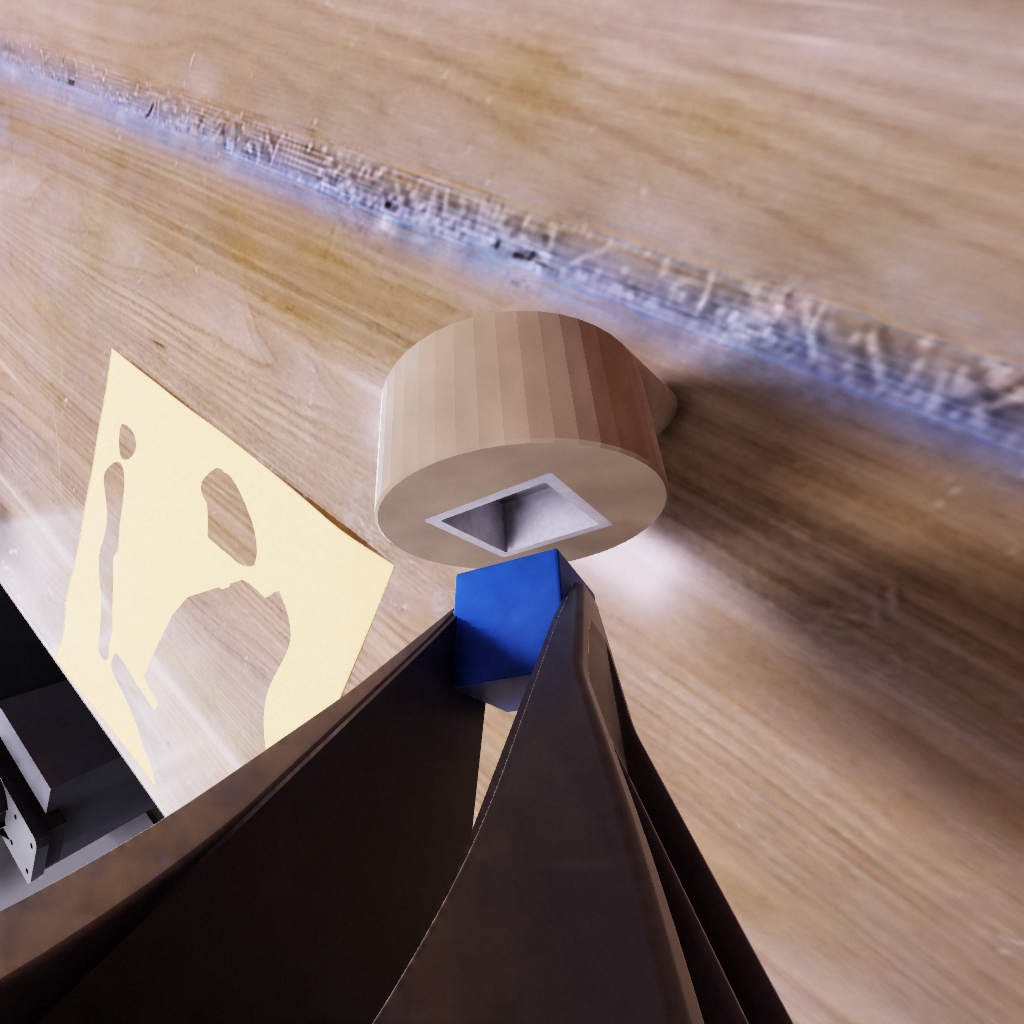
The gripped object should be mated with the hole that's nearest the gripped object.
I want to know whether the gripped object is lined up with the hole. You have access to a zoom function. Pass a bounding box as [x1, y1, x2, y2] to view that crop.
[370, 370, 720, 720]
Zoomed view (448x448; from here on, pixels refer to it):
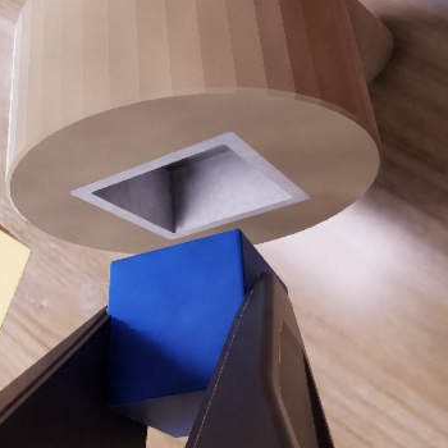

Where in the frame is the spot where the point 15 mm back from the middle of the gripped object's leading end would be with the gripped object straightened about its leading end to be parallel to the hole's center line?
(209, 356)

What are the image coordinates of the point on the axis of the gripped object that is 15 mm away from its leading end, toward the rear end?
(205, 352)

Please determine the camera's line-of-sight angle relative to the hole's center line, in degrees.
66

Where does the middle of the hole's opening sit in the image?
(195, 195)

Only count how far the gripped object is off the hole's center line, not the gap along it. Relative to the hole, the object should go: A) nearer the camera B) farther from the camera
A

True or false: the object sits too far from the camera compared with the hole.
True

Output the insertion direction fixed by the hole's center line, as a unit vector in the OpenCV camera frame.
[-0.07, -0.90, 0.44]

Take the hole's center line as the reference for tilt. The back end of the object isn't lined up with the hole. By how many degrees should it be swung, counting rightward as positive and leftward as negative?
+3°

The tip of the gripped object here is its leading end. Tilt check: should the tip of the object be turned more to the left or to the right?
left

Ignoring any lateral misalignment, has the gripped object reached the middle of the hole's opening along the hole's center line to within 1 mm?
no

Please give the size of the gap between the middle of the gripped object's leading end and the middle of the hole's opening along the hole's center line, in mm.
13.9

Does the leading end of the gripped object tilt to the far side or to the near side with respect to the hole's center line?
far side

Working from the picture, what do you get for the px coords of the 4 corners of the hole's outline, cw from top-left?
(89, 193), (224, 143), (293, 197), (174, 233)

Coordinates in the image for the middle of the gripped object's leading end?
(202, 273)

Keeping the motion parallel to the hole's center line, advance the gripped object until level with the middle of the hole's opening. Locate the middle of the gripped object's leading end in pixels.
(196, 205)

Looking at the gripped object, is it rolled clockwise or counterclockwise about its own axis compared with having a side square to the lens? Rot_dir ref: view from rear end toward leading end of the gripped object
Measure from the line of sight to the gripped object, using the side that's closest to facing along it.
counterclockwise

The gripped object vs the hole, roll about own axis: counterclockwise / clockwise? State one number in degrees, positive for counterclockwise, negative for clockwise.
-7

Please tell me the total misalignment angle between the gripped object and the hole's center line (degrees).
11
